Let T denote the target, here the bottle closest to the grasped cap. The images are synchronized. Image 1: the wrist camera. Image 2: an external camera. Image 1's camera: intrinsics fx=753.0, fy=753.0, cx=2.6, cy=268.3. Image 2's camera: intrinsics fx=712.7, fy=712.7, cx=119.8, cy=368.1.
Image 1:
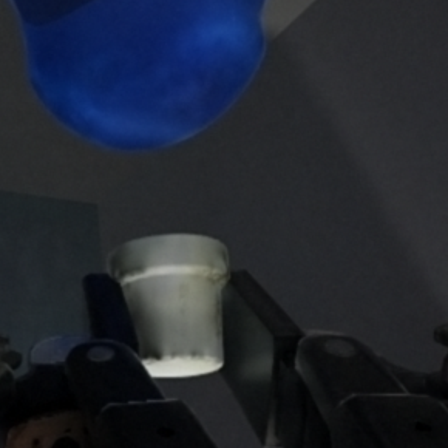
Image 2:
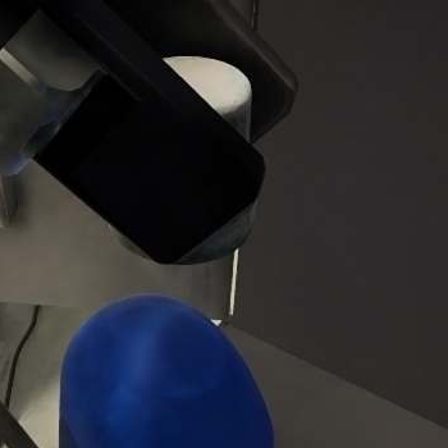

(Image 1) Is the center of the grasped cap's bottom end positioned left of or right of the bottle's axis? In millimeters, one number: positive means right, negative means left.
-2.3

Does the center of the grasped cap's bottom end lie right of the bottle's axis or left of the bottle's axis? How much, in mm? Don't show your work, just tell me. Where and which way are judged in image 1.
Left, 2.3 mm

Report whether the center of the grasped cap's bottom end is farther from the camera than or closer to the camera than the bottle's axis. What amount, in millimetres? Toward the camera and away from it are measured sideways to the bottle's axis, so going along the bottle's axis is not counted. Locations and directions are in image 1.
Farther, 4.8 mm

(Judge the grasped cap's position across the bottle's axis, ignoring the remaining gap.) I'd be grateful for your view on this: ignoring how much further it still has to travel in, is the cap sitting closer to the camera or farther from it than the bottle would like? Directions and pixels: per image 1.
farther
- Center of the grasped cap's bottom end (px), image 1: [166, 254]
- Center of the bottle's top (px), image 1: [161, 133]
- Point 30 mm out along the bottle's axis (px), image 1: [177, 258]
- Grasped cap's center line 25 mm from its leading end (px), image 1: [175, 369]
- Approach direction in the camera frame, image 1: [-0.04, -0.93, 0.36]
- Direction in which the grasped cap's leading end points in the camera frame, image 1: [0.00, -0.94, 0.33]
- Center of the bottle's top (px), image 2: [155, 324]
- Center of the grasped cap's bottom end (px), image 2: [180, 219]
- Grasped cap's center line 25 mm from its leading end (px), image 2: [187, 82]
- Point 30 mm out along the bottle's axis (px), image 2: [153, 197]
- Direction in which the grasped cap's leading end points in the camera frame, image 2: [0.02, 0.67, 0.74]
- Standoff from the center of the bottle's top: 27.0 mm
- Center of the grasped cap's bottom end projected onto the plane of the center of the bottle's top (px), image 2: [178, 332]
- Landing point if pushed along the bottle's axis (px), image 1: [152, 145]
